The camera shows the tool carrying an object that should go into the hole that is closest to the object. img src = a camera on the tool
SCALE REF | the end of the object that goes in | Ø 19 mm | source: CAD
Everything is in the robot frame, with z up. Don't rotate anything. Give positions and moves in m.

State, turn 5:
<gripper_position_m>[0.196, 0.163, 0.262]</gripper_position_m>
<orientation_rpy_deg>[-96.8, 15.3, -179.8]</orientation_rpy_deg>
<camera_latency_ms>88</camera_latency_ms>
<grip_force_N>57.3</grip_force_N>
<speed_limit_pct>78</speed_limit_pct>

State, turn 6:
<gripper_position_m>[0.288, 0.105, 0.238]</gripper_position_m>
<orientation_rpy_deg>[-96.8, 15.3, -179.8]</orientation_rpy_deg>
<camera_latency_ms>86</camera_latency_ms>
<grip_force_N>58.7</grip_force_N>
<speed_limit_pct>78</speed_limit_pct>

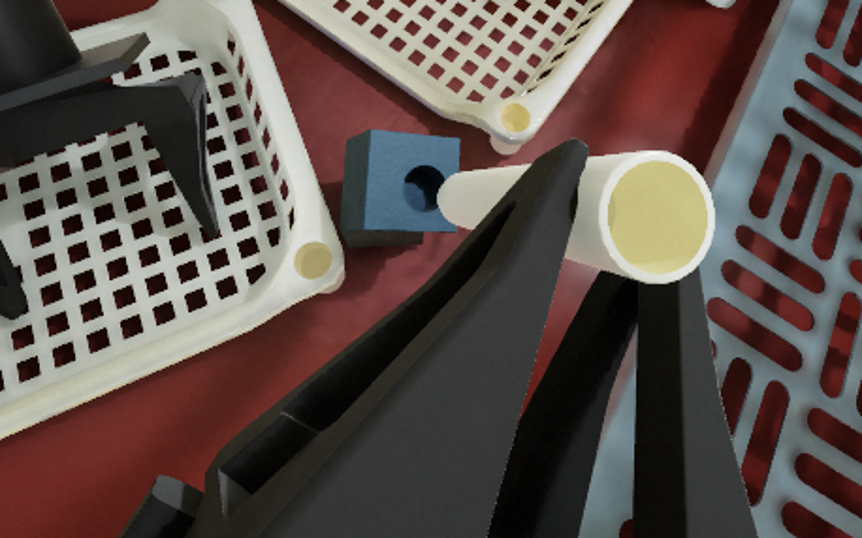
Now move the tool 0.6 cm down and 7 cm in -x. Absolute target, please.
[0.218, 0.105, 0.232]
